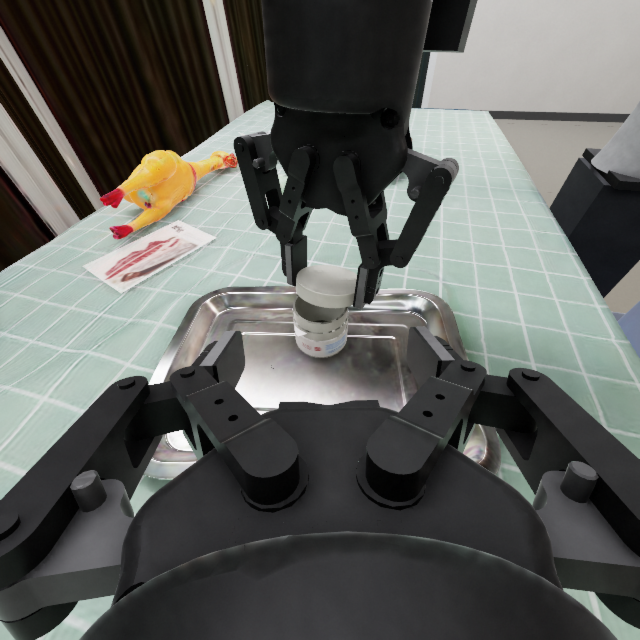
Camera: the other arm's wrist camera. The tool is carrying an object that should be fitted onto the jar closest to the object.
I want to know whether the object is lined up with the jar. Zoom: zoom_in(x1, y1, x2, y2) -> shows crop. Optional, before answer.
zoom_in(270, 240, 390, 360)
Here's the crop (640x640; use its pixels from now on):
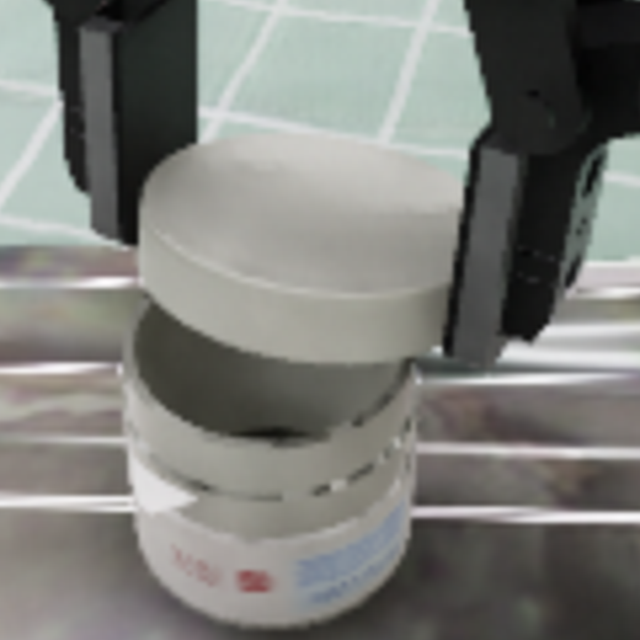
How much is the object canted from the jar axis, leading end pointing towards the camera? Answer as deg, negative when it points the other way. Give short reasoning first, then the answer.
If it were straight, the object would be seen about 49° from end-on
It's seen about 62° from end-on
Its back end leans 62 - 49 = 13° further from the camera, so its leading end points nearer to the camera
Final answer: 13
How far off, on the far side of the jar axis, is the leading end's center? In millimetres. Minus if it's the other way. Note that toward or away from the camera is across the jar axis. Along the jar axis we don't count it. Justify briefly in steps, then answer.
Leading end at (310, 272), jar at (268, 340)
Gap along the axis ≈ 10.3 mm
Pushed straight on, it lands at (310, 321)
Its miss has a component of 18.9 px further from the camera
Scale that way ≈ 4.38 px/mm
Offset = 18.9 / 4.38 = 4.3 mm
Final answer: 4.3
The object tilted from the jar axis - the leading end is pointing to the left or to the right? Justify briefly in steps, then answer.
Leading end at (310, 272)
10 mm back along its center line: (318, 213)
If it were straight, that would be at (310, 221)
The difference has a component of 8.2 px to the right
At about 6.7 px/mm, that's 8.2 / 6.7 = 1.2 mm
Its back end leans asin(1.2 / 10) = 7° that way, so its leading end points to the left
Final answer: Left
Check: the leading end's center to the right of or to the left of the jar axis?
Right
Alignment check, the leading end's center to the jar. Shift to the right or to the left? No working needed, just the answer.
Left
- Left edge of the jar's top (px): (120, 343)
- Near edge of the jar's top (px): (268, 450)
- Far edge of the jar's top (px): (268, 244)
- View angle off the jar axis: 46°
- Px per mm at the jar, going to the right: 6.4
